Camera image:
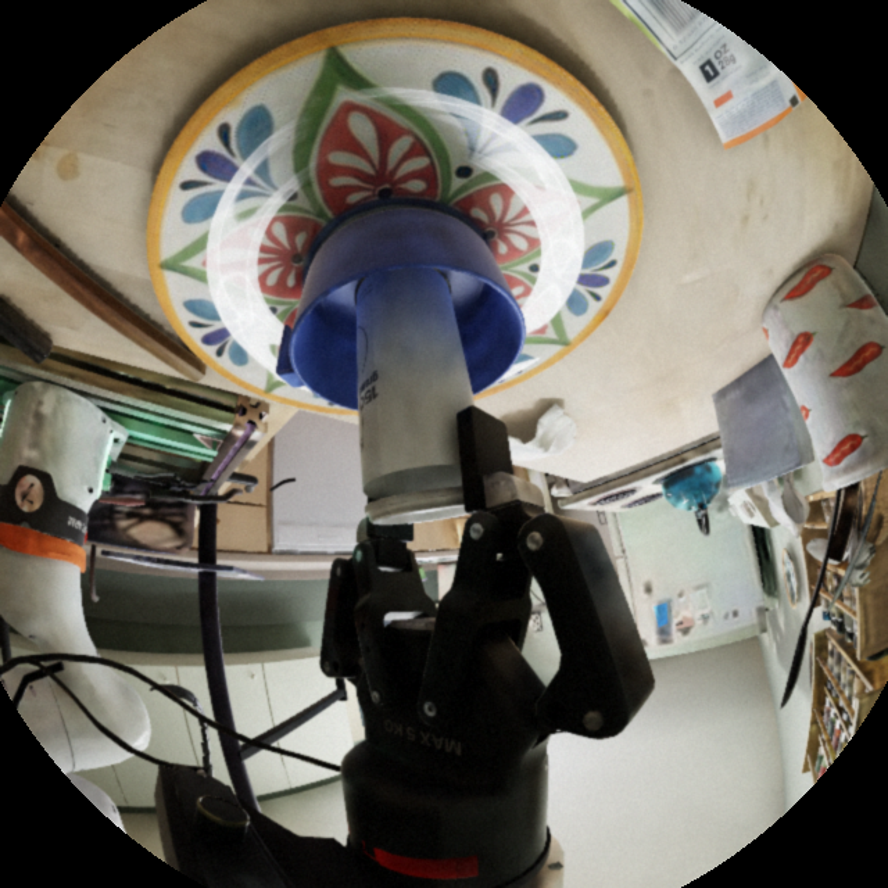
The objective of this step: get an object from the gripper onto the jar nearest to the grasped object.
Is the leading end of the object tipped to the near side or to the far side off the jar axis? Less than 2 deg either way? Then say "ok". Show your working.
If it were straight, the object would be seen about 77° from end-on
It's seen about 82° from end-on
Its rear end leans 82 - 77 = 5° to the far side, so its leading end points to the near side
=> near side
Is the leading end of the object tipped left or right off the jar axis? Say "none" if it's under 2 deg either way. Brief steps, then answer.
Leading end at x=430, y=500
10 mm back along its center line: x=433, y=526
If it were straight, that would be at x=433, y=525
The difference has a component of 0.3 px right
At about 2.66 px/mm, that's 0.3 / 2.66 = 0.1 mm
Its rear end leans asin(0.1 / 10) = 1° that way, so its leading end points left
=> none
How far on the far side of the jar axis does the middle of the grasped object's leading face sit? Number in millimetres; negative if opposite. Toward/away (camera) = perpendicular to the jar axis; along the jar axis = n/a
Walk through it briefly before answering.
Leading end at x=430, y=500, jar at x=426, y=486
Gap along the axis ≈ 5.6 mm
Pushed straight on, it lands at x=428, y=486
Its miss has a component of 0.4 px to the near side
Scale that way ≈ 0.69 px/mm
Offset = 0.4 / 0.69 = 0.6 mm
=> -0.6
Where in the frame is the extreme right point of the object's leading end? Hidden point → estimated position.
x=494, y=490
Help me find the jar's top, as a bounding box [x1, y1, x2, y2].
[363, 464, 489, 502]
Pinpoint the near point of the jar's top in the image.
x=423, y=466
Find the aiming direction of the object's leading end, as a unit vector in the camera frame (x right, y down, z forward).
[-0.15, -0.95, 0.29]
